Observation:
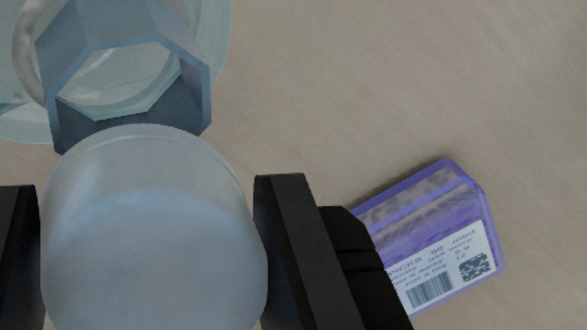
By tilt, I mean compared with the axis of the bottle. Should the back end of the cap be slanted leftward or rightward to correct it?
It should be slanted rightward.

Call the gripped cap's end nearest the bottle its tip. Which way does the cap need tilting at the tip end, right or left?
Left

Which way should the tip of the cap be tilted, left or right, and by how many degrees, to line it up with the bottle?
Left, 9 degrees

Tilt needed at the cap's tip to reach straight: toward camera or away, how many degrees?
Toward, 10°

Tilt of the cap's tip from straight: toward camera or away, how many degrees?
Away, 10°

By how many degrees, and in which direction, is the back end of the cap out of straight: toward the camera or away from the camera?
10°, toward the camera

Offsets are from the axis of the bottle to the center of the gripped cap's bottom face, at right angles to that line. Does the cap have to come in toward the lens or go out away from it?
in
